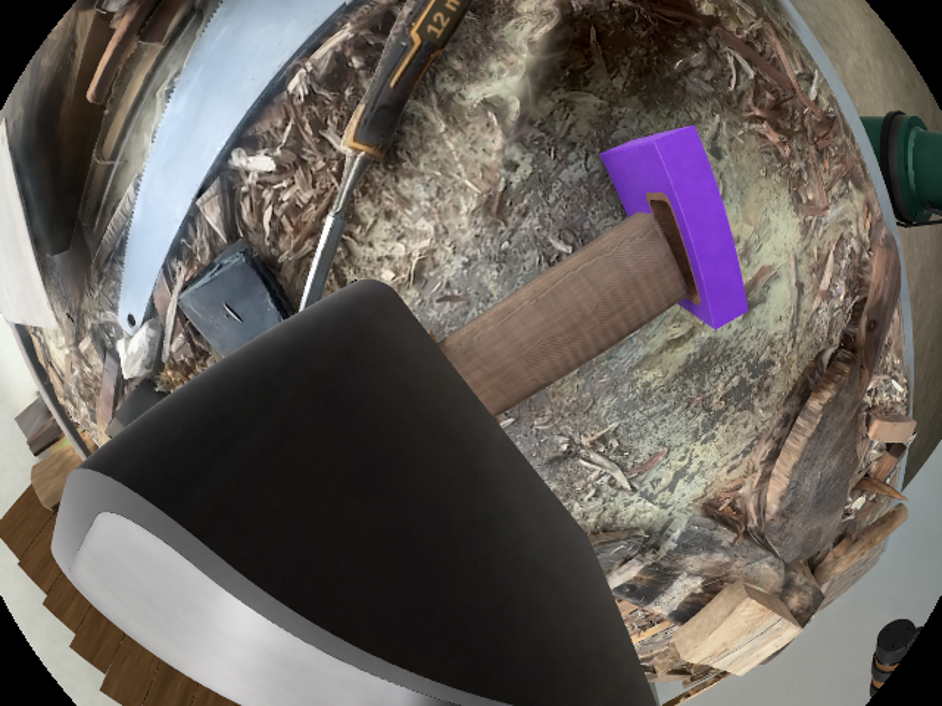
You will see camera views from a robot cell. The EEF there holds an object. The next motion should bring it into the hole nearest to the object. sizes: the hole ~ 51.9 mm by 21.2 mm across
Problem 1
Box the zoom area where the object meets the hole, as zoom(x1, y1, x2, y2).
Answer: zoom(370, 120, 750, 500)
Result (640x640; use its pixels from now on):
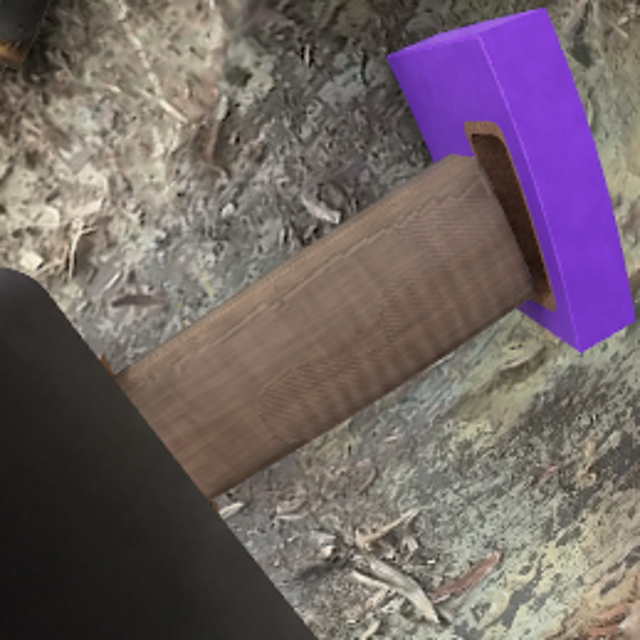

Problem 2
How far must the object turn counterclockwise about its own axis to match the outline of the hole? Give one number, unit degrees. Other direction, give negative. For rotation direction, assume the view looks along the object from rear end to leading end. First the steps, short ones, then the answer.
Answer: Across its leading end, its midline runs from (466, 152) to (525, 287)
Matched to the hole, that would run from (465, 152) to (525, 287)
So it's rolled about 1° clockwise
Answer: +1

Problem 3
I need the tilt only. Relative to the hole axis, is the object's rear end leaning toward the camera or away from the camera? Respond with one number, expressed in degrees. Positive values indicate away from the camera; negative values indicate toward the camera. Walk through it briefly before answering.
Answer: If it were straight, the object would be seen about 68° from end-on
It's seen about 68° from end-on
Its rear end leans 68 - 68 = 0°
Answer: 0

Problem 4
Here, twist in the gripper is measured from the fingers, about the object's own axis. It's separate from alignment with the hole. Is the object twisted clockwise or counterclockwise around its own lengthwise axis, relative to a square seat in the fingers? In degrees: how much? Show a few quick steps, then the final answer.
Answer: Across its leading end, its midline runs from (466, 152) to (525, 287)
Square in the fingers, that would run from (464, 152) to (527, 288)
So it's rolled about 3° clockwise
Answer: 3 degrees clockwise

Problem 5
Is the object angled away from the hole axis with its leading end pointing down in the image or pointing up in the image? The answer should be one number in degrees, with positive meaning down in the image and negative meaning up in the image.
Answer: -6

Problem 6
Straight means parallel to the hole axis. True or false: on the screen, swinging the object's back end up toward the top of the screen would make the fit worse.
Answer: False
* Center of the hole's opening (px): (513, 216)
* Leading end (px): (498, 222)
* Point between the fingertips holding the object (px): (145, 446)
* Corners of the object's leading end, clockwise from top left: (453, 151), (480, 155), (539, 295), (512, 280)
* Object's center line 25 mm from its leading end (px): (433, 265)
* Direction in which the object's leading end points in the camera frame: [0.82, -0.53, -0.22]
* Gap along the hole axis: 4.4 mm
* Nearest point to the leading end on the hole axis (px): (501, 222)
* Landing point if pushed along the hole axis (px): (510, 216)
